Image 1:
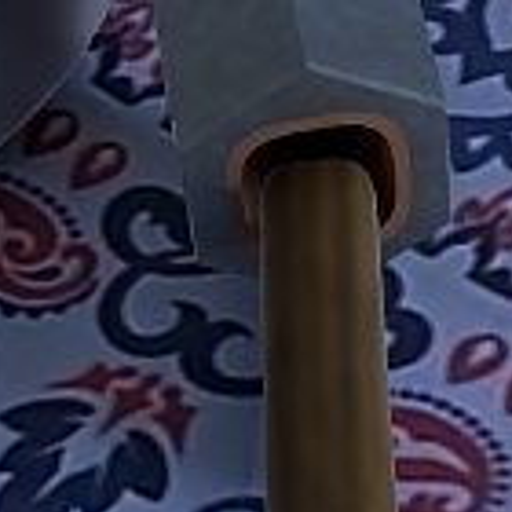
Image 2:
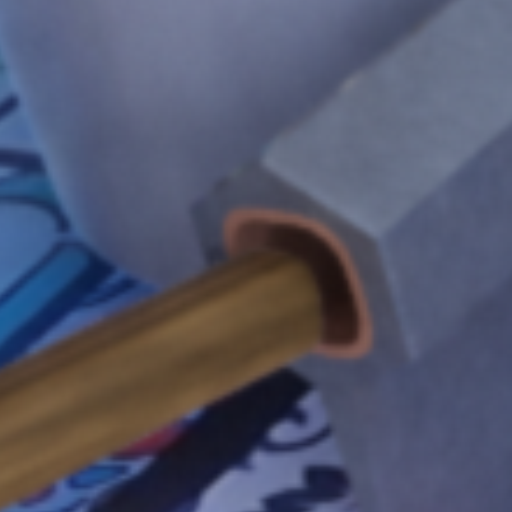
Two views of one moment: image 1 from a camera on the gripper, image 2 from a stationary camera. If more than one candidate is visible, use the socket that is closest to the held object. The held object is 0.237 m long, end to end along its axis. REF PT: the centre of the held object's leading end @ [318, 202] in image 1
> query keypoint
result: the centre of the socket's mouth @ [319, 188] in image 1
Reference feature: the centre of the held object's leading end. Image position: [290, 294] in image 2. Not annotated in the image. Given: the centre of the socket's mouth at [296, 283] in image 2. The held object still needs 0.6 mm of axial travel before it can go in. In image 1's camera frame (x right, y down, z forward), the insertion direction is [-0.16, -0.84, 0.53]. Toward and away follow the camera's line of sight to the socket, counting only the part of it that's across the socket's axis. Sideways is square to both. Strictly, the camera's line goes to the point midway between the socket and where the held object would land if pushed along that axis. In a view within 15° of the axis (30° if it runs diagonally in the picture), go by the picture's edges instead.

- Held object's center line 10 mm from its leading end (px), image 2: [176, 351]

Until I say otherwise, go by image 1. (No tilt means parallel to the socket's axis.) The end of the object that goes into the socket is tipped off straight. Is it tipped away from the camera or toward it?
away

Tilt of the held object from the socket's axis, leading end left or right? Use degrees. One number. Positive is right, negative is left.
+6

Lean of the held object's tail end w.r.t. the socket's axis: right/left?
Left
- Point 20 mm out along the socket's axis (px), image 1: [372, 429]
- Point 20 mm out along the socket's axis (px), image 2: [97, 453]
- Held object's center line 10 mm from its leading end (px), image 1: [322, 300]
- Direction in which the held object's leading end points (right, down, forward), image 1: [-0.03, -0.75, 0.66]
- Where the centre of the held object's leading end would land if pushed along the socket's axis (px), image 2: [296, 289]
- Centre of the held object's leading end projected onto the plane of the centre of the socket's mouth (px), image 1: [317, 196]
